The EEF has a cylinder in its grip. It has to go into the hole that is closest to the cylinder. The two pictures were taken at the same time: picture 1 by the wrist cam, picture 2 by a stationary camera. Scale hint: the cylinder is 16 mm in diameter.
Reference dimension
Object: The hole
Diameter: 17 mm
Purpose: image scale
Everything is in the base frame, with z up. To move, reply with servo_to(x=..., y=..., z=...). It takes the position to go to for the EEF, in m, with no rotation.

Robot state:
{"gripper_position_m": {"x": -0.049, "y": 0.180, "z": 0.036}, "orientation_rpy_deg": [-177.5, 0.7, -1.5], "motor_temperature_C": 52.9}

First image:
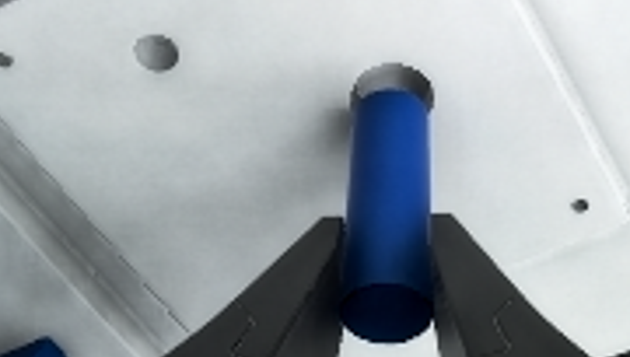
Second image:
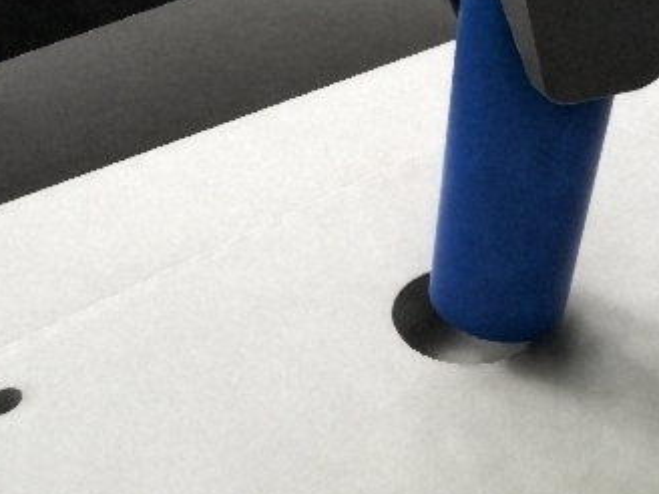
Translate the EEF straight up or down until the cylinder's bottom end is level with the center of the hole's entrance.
servo_to(x=-0.049, y=0.180, z=0.035)
